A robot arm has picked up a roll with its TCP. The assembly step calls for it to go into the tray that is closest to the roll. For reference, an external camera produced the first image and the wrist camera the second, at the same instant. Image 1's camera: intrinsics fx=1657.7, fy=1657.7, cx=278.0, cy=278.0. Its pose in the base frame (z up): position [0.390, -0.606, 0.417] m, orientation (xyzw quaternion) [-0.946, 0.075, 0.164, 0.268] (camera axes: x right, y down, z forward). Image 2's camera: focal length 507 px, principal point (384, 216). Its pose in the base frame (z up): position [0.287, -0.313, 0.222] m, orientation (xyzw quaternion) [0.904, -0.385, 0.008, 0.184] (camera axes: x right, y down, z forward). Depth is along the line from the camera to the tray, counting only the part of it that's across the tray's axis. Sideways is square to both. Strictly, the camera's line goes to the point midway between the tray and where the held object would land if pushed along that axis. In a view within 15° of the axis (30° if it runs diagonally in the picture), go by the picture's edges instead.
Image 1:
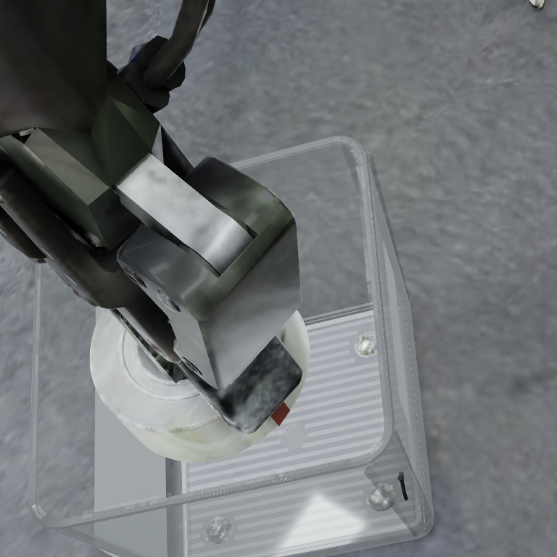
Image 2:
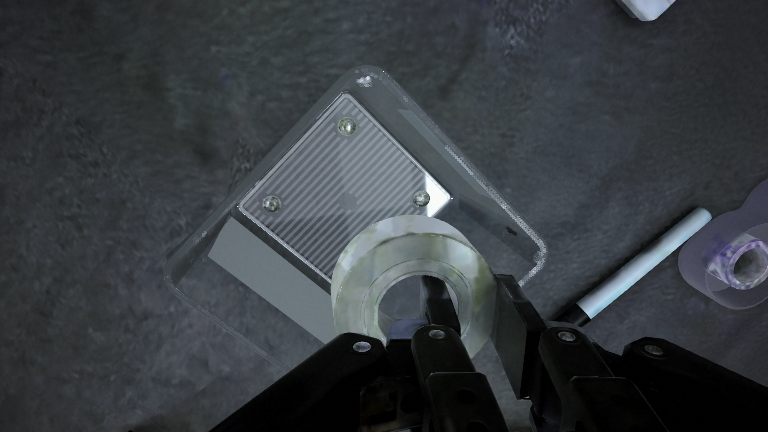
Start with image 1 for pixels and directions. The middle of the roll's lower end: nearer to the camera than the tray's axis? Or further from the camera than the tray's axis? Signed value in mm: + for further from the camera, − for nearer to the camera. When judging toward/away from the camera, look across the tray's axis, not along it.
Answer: -15.8

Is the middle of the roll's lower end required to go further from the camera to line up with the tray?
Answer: Yes
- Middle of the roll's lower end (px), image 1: (214, 369)
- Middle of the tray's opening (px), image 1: (199, 325)
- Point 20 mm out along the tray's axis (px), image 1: (169, 289)
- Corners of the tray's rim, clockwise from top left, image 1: (43, 219), (354, 136), (385, 450), (35, 524)
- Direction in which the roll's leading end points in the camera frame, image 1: [0.34, 0.50, 0.79]
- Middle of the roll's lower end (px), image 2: (407, 286)
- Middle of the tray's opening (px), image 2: (366, 265)
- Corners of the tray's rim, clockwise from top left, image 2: (364, 62), (548, 254), (367, 423), (160, 277)
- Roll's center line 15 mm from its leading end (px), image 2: (416, 306)
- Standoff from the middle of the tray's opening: 2.0 mm
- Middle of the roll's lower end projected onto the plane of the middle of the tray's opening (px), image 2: (406, 283)
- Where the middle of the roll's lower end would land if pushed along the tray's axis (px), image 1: (217, 373)

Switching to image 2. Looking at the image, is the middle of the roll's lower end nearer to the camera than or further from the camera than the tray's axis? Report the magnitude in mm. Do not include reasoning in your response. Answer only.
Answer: Further, 12.1 mm
